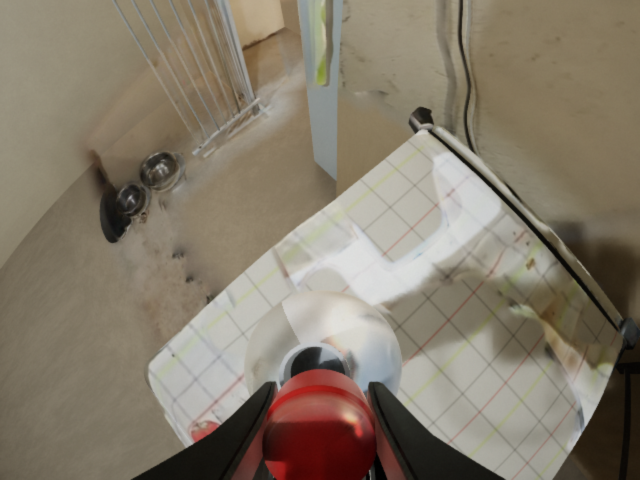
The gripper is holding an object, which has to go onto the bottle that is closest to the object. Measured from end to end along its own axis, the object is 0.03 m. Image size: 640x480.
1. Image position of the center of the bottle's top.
[314, 376]

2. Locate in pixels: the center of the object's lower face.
[320, 411]

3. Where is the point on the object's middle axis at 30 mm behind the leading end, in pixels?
[319, 453]

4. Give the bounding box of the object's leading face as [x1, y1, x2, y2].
[274, 368, 367, 451]

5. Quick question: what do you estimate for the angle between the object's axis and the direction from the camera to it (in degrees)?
19°

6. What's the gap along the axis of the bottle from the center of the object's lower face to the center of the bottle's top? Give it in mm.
Hard to tell from nearly end-on: roughly 0 to 11 mm. A look from the side would settle it.

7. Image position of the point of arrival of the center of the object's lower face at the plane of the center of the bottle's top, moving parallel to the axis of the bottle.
[321, 409]

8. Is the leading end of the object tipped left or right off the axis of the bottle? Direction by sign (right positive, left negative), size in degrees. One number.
-3

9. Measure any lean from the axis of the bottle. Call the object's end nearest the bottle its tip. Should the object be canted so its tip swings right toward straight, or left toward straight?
Right

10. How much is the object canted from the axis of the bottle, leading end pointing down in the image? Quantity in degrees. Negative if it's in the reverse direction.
-7

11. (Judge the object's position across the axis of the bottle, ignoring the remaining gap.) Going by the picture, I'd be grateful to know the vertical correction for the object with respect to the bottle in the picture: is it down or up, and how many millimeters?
Up, 10.9 mm

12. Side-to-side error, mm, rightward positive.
2.3 mm
